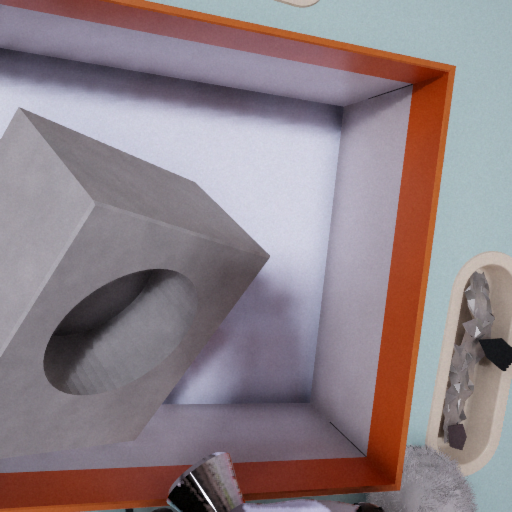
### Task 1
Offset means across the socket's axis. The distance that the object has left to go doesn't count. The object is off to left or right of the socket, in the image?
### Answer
Left
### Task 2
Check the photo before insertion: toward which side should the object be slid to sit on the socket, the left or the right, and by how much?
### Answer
The right, 3.6 mm
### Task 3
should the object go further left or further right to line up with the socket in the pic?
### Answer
further right
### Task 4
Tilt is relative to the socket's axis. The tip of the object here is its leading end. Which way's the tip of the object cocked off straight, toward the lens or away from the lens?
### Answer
Toward
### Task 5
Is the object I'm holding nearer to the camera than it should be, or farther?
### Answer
It's nearer than it should be.
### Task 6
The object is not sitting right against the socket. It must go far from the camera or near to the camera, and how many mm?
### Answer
Far from the camera, by 4.4 mm.
